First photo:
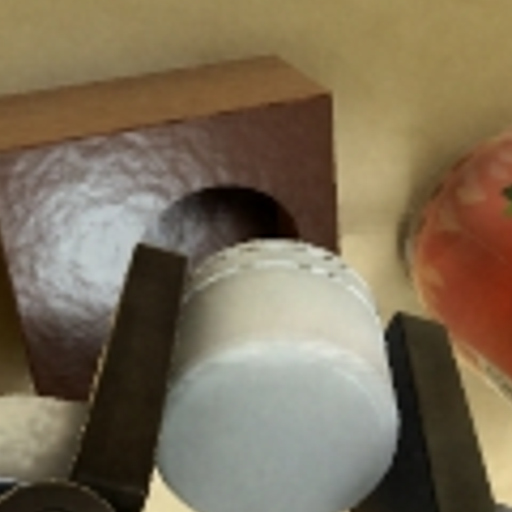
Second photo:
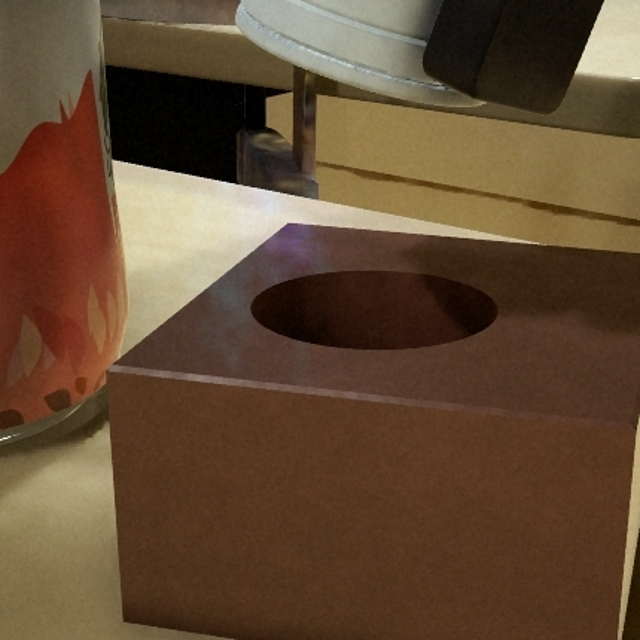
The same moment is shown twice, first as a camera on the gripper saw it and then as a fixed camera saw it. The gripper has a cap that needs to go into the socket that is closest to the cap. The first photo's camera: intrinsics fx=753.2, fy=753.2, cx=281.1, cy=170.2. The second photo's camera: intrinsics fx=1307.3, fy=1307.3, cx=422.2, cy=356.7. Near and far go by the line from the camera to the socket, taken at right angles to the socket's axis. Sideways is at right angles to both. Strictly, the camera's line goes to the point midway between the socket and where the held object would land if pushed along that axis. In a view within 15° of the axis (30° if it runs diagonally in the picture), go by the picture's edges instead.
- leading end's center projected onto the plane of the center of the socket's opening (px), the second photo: x=362, y=321
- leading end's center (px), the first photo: x=270, y=332
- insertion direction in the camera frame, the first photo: [-0.32, -0.34, 0.88]
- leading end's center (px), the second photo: x=364, y=60
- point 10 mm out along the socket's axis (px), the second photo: x=375, y=233

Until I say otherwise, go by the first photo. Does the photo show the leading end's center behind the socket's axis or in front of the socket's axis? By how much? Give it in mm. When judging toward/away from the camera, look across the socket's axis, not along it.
in front, 6 mm

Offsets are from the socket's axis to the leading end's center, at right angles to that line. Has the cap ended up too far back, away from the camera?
No

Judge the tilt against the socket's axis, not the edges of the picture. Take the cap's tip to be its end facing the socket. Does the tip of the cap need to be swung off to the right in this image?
No.

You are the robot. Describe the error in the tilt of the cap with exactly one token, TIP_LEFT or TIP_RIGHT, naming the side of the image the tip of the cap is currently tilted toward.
TIP_RIGHT
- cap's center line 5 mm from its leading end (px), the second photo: x=376, y=19
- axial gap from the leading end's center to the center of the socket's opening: 33 mm
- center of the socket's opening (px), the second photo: x=374, y=306
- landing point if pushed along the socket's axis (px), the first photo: x=216, y=237
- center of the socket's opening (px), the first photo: x=219, y=265
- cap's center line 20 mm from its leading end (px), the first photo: x=276, y=429
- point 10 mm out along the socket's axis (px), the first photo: x=233, y=291

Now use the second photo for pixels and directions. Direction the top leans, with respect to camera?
Toward the camera.

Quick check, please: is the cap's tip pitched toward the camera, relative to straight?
No
